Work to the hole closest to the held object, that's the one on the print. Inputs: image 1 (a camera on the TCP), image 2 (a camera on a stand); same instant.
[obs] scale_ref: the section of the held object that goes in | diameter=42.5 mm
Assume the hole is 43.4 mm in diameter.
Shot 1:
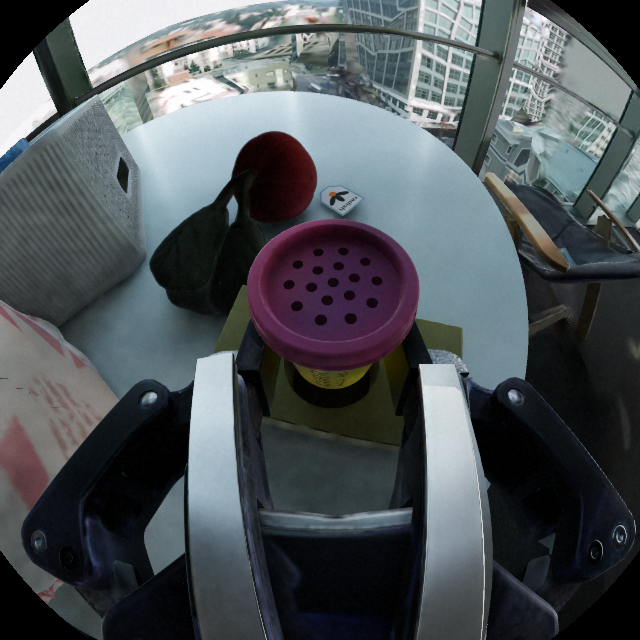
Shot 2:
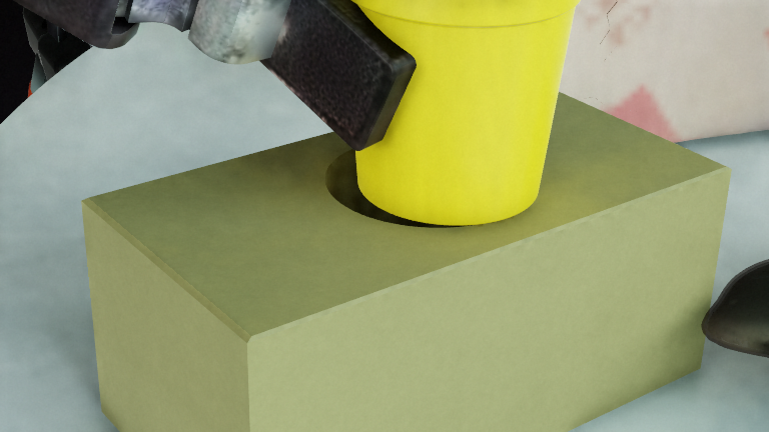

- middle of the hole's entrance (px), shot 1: (331, 360)
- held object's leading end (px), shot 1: (332, 350)
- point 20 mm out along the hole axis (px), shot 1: (332, 342)
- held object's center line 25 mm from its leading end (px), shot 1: (332, 324)
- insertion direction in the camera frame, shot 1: [0.03, 0.48, 0.88]
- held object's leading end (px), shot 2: (447, 184)
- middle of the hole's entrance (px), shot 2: (430, 178)
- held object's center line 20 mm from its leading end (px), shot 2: (453, 92)
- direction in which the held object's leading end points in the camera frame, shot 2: [-0.03, 0.89, 0.46]
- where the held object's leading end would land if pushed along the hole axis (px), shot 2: (447, 186)
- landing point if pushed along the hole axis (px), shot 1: (332, 350)
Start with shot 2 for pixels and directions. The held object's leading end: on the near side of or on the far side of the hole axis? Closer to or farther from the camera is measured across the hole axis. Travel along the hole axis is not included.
near side
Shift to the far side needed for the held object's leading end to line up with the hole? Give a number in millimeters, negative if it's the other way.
3.3
